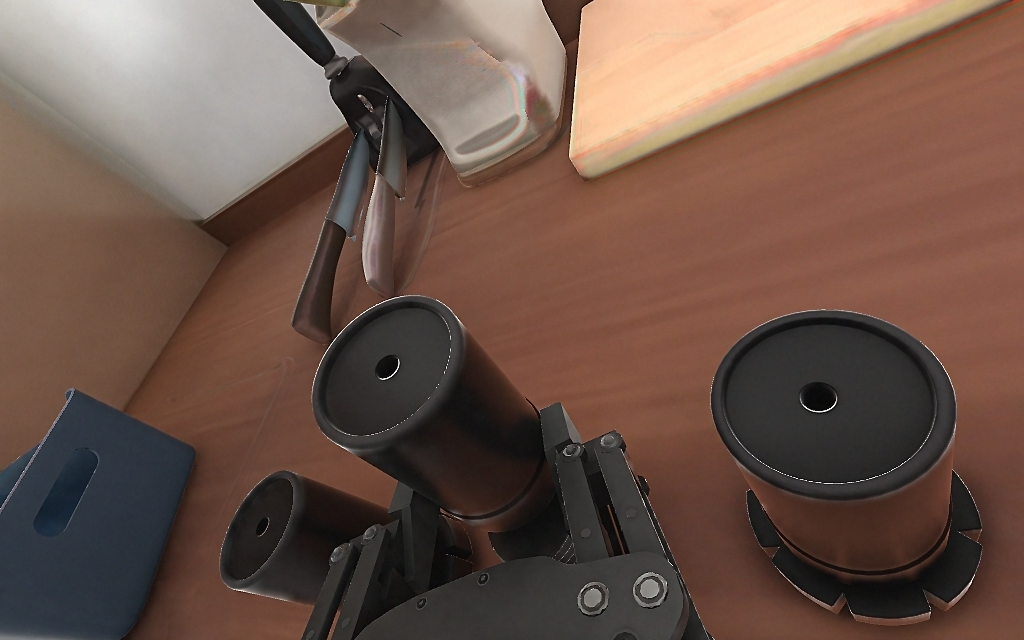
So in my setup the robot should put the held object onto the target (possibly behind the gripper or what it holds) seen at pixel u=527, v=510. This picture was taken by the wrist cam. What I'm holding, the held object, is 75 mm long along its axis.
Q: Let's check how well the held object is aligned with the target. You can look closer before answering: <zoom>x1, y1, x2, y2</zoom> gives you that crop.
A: <zoom>300, 240, 700, 640</zoom>
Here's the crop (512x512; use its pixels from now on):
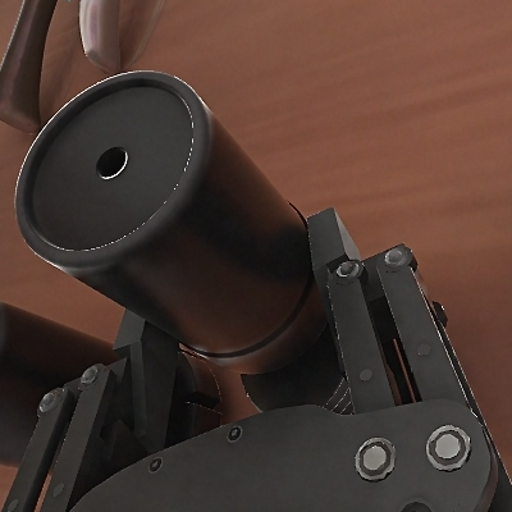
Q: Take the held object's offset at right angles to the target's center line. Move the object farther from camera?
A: No
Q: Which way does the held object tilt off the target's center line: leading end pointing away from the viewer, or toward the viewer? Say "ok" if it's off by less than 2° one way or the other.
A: Away
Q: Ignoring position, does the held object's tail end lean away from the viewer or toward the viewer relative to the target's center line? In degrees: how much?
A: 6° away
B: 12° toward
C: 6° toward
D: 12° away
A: B
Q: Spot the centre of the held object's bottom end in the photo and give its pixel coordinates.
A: x=260, y=289
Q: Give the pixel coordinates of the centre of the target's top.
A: x=291, y=346
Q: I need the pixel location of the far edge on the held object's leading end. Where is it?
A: x=203, y=256
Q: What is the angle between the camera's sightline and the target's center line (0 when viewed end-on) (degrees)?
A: 35°
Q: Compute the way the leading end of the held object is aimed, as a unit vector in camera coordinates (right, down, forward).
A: [0.36, 0.55, 0.75]
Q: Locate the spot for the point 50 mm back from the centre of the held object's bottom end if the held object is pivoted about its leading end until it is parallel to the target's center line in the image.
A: x=134, y=211
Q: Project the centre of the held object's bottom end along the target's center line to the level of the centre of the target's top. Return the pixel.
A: x=280, y=302
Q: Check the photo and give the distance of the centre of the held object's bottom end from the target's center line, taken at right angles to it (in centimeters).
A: 1.3 cm
